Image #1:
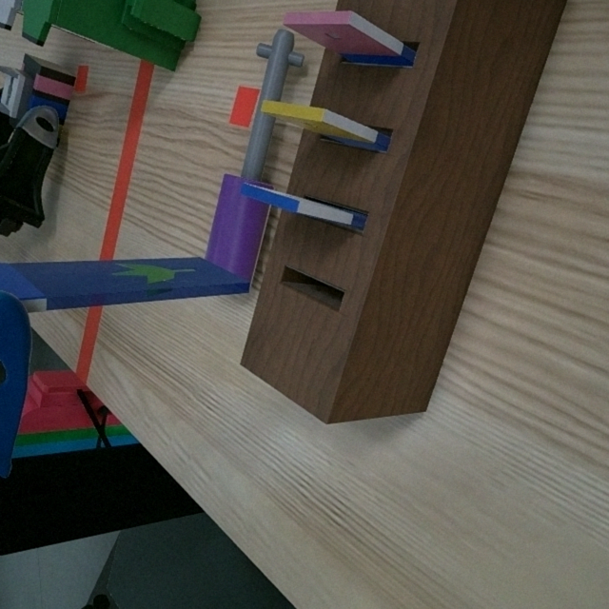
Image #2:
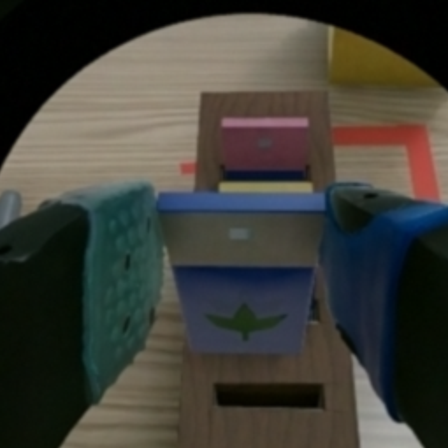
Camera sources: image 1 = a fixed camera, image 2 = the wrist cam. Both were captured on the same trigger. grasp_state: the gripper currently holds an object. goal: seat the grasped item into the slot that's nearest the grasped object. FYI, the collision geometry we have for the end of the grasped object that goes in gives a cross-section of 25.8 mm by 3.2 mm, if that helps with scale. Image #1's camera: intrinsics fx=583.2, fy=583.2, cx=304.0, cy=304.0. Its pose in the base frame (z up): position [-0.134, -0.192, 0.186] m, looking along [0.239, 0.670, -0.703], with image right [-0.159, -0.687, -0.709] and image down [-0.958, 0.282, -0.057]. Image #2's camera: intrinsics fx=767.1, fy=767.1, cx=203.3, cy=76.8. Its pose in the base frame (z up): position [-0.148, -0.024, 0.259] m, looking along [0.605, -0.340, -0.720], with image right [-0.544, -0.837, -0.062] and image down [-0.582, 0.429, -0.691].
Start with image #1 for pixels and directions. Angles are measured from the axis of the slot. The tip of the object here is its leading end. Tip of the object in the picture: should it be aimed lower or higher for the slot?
lower
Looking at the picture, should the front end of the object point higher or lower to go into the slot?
lower
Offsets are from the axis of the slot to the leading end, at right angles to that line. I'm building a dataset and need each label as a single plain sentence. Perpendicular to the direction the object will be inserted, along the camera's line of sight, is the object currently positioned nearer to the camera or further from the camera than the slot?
It is positioned further from the camera.
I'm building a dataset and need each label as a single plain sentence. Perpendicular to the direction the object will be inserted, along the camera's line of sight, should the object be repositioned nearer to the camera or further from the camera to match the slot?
It should be repositioned nearer to the camera.
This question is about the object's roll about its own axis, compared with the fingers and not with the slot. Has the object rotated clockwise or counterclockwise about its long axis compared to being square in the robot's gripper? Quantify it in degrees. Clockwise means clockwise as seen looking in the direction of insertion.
clockwise, 1°
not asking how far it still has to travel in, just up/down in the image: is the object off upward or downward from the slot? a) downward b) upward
b
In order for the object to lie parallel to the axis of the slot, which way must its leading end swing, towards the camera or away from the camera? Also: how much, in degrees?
away, 1°
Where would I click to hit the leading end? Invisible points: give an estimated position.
(223, 274)
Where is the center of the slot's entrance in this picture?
(309, 286)
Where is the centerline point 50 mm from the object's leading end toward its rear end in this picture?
(43, 284)
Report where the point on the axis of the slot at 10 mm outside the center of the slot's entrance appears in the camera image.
(286, 283)
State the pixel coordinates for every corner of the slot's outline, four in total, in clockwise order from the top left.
(283, 263), (344, 290), (338, 311), (278, 282)
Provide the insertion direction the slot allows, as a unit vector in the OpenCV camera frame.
[0.71, 0.06, 0.70]
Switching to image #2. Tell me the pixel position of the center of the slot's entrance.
(267, 396)
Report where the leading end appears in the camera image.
(246, 346)
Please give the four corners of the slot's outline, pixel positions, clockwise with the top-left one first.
(213, 382), (322, 384), (323, 409), (212, 407)
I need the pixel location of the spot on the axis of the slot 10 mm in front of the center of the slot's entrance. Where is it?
(267, 380)
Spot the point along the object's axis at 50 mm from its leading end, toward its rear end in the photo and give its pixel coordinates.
(243, 265)
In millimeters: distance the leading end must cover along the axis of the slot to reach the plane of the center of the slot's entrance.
30.3 mm
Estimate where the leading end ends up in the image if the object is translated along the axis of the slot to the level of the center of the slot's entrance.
(248, 397)
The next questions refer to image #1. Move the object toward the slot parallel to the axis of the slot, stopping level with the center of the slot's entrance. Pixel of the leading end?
(299, 282)
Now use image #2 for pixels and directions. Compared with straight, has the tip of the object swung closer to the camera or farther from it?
farther
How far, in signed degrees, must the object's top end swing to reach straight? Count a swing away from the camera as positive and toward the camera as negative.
+8°
